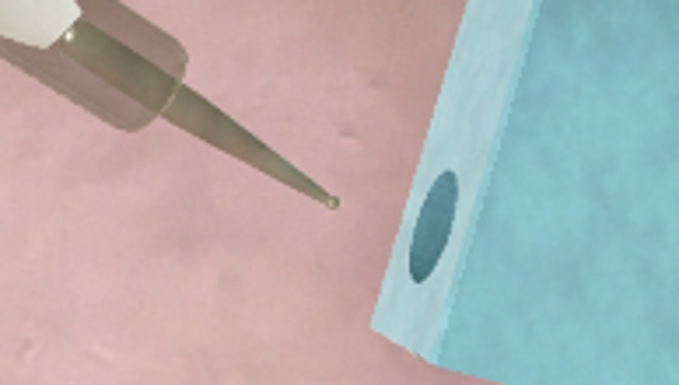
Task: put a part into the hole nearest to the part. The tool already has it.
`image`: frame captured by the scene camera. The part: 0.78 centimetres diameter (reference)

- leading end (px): [337, 206]
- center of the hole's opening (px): [432, 225]
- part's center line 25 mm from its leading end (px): [62, 29]
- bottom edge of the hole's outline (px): [415, 282]
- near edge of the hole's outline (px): [450, 231]
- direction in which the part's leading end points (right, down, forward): [0.72, 0.54, 0.43]
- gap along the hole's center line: 8.1 mm
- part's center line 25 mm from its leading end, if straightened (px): [16, 110]
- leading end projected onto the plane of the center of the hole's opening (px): [431, 234]
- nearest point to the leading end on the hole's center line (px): [339, 197]
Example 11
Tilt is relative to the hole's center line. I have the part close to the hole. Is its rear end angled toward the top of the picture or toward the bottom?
Top
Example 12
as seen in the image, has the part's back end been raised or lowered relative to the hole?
it's been raised.
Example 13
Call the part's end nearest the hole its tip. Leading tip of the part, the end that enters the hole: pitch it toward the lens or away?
Toward the lens
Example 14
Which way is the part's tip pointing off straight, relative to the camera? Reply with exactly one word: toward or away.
away
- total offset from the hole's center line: 0.7 mm
